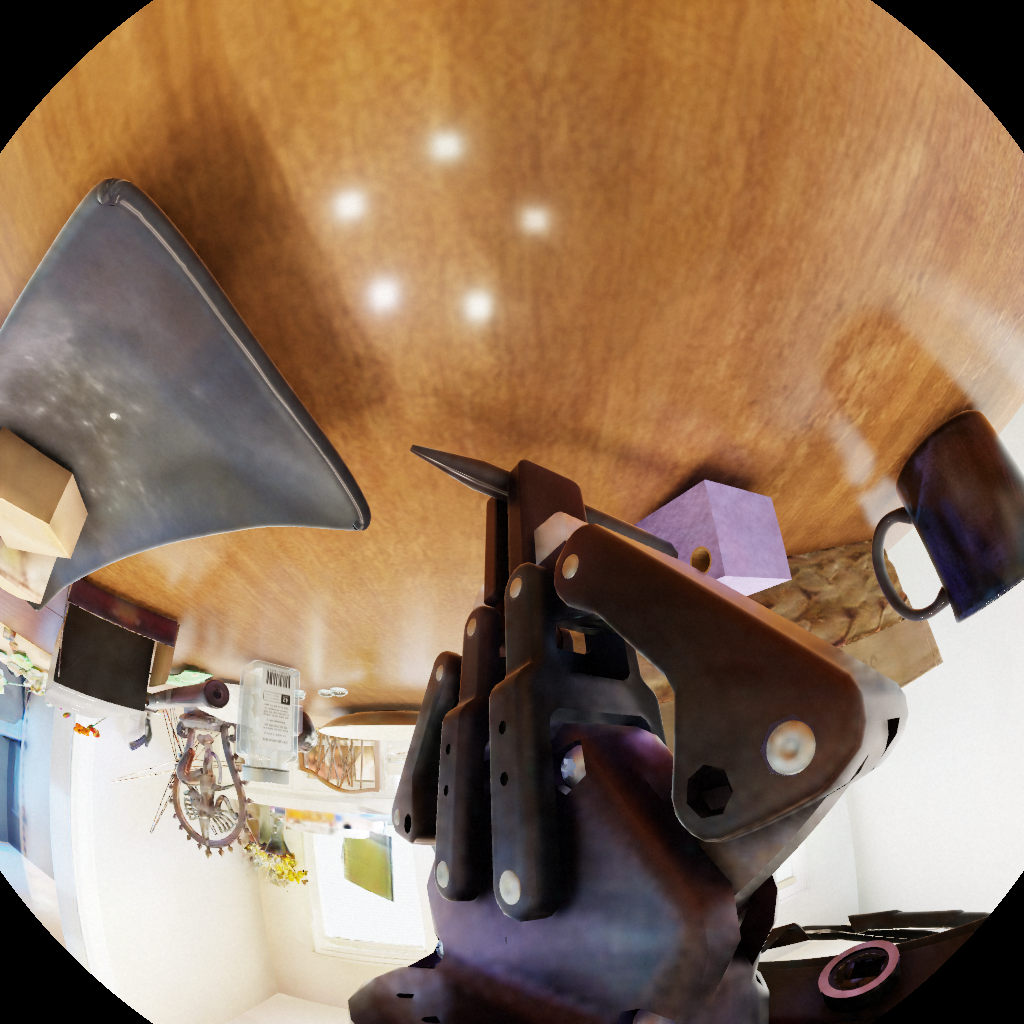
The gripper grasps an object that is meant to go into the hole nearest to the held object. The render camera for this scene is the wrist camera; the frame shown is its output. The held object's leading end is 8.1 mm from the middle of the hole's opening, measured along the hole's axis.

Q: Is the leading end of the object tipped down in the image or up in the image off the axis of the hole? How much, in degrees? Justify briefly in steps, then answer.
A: Leading end at (673, 556)
50 mm back along its center line: (567, 511)
If it were straight, that would be at (556, 544)
The difference has a component of 33.3 px up in the image
At about 3.21 px/mm, that's 33.3 / 3.21 = 10.4 mm
Its back end leans asin(10.4 / 50) = 12° that way, so its leading end points down in the image
So: down, 12°

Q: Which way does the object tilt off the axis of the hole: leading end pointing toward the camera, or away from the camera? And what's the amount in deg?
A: away, 3°

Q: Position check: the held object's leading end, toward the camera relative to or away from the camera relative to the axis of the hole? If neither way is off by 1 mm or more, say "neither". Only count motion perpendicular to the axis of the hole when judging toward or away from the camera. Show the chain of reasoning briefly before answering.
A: Leading end at (673, 556), hole at (700, 561)
Gap along the axis ≈ 8.1 mm
Pushed straight in, it lands at (688, 557)
Its miss has a component of 12.8 px away from the camera
Scale that way ≈ 1.86 px/mm
Offset = 12.8 / 1.86 = 6.9 mm
So: away

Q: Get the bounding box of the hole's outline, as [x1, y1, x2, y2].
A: [691, 548, 709, 574]

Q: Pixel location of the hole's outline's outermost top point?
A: (701, 548)

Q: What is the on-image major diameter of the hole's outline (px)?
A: 26 px

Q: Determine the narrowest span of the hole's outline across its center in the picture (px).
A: 18 px

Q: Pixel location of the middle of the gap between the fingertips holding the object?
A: (533, 492)

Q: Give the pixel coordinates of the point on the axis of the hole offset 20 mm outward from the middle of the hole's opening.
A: (661, 557)

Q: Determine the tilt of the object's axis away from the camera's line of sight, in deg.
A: 45°

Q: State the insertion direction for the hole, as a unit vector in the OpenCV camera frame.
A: [0.92, 0.13, 0.37]
